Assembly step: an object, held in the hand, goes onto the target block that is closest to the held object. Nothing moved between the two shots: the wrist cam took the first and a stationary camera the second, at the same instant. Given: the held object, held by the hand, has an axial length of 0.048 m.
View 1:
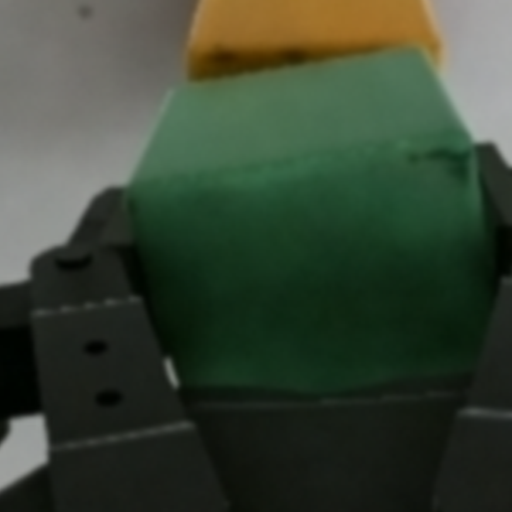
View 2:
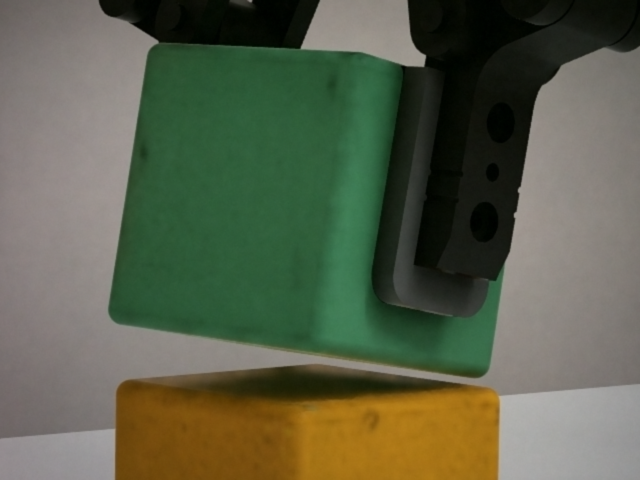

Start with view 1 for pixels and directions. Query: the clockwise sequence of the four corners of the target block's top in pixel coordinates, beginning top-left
[185, 50], [443, 42], [435, 248], [207, 256]
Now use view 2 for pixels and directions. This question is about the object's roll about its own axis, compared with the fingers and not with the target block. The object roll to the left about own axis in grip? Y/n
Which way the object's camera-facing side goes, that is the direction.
No
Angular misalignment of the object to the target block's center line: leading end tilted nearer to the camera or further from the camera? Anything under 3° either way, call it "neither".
Nearer
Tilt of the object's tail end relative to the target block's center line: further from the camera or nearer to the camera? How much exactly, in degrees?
Further, 7°
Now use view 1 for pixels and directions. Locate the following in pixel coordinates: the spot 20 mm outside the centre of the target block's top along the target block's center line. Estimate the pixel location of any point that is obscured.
[320, 219]
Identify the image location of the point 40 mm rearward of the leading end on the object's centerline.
[323, 291]
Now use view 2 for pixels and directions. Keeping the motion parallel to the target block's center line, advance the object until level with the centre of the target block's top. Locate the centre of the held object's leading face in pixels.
[297, 383]
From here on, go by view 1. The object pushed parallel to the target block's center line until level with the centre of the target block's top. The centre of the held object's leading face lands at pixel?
[318, 167]
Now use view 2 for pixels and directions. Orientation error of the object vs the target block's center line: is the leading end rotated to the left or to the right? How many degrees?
Left, 8°
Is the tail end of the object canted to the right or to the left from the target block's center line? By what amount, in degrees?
Right, 8°
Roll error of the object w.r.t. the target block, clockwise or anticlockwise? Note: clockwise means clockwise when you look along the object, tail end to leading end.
Anticlockwise
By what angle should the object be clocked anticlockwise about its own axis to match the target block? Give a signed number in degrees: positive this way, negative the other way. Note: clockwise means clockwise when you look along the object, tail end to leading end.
-8
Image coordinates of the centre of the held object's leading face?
[298, 352]
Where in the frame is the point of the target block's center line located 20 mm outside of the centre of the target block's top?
[309, 264]
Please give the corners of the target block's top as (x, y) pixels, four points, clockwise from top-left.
[112, 378], [317, 361], [503, 387], [296, 408]
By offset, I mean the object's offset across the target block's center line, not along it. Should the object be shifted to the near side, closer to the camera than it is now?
No
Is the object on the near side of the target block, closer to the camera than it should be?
Yes
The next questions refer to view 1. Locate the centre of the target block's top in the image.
[318, 158]
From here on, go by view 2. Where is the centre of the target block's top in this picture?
[307, 383]
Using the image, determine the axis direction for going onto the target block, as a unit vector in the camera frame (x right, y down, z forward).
[-0.02, 1.00, 0.06]
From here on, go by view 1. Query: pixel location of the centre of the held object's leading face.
[318, 183]
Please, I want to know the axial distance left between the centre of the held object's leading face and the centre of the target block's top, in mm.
5 mm
